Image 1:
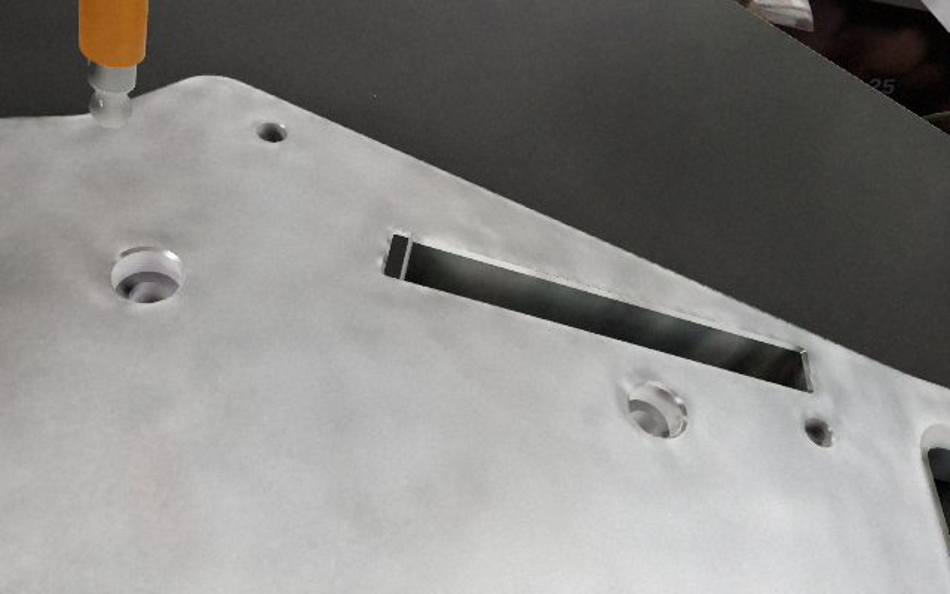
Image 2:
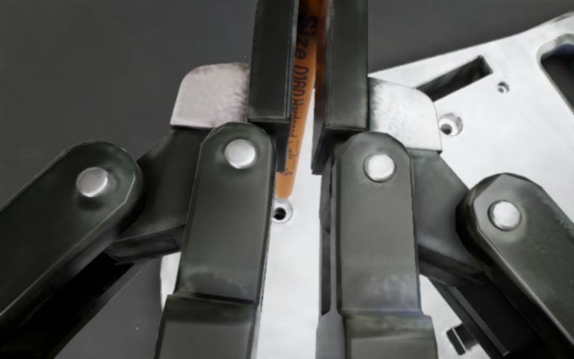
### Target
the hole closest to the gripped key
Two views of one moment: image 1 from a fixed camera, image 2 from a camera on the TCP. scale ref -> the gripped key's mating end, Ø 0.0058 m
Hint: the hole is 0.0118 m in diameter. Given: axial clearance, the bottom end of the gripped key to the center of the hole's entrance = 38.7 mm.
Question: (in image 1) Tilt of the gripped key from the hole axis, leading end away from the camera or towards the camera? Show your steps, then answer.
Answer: If it were straight, the gripped key would be seen about 48° from end-on
It's seen about 50° from end-on
Its top leans 50 - 48 = 2° away from the camera, so its leading end points towards the camera
So: towards
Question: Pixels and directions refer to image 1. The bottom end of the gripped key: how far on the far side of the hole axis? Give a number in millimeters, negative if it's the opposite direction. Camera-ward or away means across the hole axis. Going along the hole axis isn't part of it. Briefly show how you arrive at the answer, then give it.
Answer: Image 1: leading end at (110, 119), hole at (147, 274)
Image 2: leading end at (281, 199), hole at (279, 210)
Let g be the gap along the axis, d the offset away from image 1's camera, and s the offset to the right in image 1
s ≈ -3.7 mm
In image 1 it looks 21.6 mm out along the axis: 0.61 g + 0.79 d + 0.02 s = 21.6
In image 2 it looks 0.2 mm across the axis (right is positive): -0.84 d + 0.54 s = 0.2
Solving: g = 38.9 mm, d = -2.6 mm
So: -2.6
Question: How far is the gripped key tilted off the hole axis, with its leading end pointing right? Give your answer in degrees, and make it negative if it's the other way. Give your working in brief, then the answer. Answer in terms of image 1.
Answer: Leading end at (110, 119)
10 mm back along its center line: (112, 59)
If it were straight, that would be at (105, 60)
The difference has a component of 7.0 px right
At about 8.49 px/mm, that's 7.0 / 8.49 = 0.8 mm
Its top leans asin(0.8 / 10) = 5° that way, so its leading end points left
So: -5
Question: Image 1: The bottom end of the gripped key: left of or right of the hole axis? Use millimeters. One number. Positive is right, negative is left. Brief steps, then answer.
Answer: Leading end at (110, 119), hole at (147, 274)
Gap along the axis ≈ 38.7 mm
Pushed straight in, it lands at (125, 287)
Its miss has a component of 22.7 px left
Scale that way ≈ 6.12 px/mm
Offset = 22.7 / 6.12 = 3.7 mm
So: -3.7
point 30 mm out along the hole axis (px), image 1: (140, 152)
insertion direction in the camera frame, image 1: [-0.28, 0.59, 0.75]
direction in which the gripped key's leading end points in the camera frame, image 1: [-0.35, 0.63, 0.70]
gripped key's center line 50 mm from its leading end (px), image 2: (289, 145)
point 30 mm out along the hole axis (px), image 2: (281, 194)
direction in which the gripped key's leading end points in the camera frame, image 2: [-0.06, 0.38, 0.92]
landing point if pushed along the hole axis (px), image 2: (279, 219)
